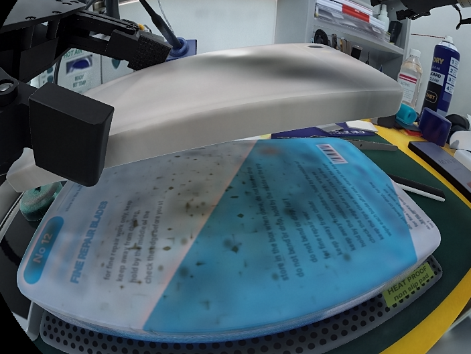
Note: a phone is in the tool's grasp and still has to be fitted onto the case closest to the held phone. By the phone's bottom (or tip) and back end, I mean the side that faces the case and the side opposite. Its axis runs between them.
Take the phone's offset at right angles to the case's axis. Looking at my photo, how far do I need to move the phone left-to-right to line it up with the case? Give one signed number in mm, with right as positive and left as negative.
+17.0 mm

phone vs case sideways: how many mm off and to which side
17.0 mm, left

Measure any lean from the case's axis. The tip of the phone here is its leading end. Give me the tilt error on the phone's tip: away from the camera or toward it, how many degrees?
Away from the camera, 9°

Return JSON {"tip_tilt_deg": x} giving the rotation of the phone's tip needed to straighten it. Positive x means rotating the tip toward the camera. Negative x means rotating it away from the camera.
{"tip_tilt_deg": 9}

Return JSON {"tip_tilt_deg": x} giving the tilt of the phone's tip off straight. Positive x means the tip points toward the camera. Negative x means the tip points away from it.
{"tip_tilt_deg": -9}

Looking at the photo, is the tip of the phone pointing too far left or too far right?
It's pointing too far right.

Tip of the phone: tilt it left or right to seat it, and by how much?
Left by 10°

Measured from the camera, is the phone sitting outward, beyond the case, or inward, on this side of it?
Outward
